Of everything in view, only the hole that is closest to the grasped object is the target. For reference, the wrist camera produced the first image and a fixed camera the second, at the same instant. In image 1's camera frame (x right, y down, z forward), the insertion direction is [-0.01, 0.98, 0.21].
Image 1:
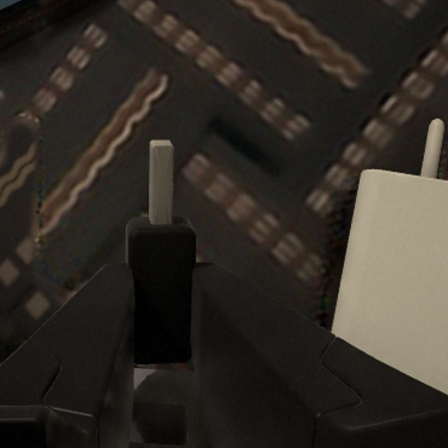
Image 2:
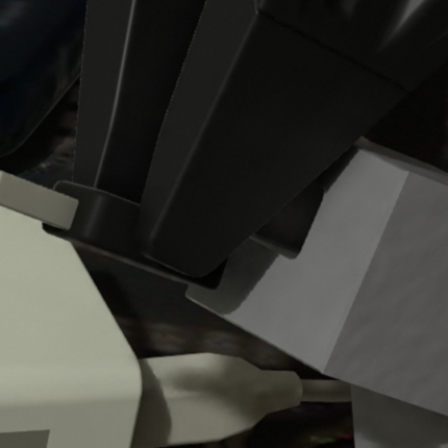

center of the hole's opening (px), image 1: [142, 421]
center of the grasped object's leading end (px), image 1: [158, 355]
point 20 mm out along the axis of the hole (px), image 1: [144, 304]
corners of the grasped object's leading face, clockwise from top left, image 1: [125, 345], [186, 343], [193, 365], [128, 367]
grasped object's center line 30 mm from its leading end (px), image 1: [161, 185]
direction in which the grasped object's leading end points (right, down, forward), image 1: [0.00, 0.97, 0.23]
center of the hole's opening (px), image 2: [280, 209]
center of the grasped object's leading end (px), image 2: [206, 261]
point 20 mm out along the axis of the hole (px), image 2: [165, 167]
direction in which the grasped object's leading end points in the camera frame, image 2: [0.69, 0.30, 0.66]
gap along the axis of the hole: 6 mm
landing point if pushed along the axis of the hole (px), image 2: [241, 274]
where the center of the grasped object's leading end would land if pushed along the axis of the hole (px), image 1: [157, 387]
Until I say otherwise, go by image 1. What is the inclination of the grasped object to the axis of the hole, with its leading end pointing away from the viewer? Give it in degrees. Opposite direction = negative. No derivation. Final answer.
1
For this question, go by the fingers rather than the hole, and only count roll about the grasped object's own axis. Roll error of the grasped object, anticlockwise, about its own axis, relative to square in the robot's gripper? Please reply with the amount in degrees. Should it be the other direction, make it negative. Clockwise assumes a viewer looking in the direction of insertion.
2
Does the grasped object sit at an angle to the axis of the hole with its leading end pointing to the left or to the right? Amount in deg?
0 degrees
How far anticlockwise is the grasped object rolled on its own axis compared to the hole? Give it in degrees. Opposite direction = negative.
8
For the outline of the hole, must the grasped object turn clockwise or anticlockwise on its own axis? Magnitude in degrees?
clockwise, 8 degrees
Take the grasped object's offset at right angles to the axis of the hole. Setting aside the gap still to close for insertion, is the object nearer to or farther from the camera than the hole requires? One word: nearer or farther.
farther
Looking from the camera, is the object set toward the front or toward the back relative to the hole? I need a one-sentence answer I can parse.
It is set toward the back.
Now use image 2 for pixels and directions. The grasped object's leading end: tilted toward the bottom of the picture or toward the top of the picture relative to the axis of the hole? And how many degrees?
down, 1 degree
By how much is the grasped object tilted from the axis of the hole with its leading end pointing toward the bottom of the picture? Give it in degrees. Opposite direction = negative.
1
